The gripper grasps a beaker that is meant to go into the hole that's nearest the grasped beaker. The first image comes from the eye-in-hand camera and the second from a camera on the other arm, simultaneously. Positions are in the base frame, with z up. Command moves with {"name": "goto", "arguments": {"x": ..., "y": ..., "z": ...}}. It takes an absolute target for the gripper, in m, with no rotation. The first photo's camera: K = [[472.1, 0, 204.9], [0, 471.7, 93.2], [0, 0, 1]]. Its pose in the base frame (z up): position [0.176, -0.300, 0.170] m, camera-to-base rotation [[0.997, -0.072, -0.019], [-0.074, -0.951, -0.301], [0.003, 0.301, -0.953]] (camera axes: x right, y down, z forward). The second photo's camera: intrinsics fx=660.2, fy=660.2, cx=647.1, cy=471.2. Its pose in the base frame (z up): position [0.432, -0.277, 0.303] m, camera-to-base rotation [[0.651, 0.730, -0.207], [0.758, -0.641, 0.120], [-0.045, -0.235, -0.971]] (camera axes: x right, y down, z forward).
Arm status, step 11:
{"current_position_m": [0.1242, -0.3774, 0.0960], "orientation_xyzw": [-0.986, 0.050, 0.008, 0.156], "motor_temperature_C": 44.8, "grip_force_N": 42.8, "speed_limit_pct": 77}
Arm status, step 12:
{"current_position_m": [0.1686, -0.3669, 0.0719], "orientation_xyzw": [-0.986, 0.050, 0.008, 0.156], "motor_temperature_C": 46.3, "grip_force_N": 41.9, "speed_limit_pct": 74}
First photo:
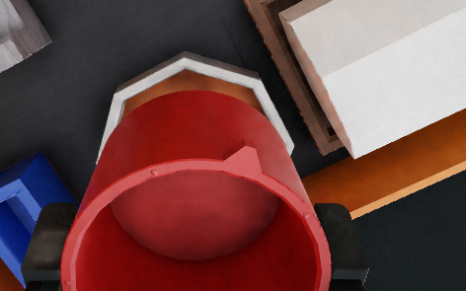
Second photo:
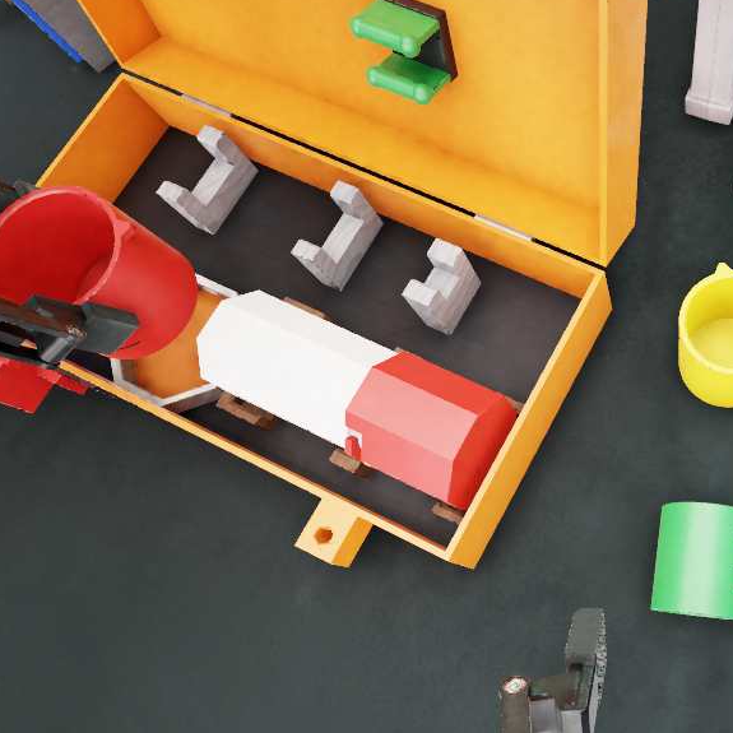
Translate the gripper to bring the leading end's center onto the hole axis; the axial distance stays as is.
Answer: {"name": "goto", "arguments": {"x": 0.1675, "y": -0.3731, "z": 0.0719}}
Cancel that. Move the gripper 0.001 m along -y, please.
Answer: {"name": "goto", "arguments": {"x": 0.1686, "y": -0.3679, "z": 0.0719}}
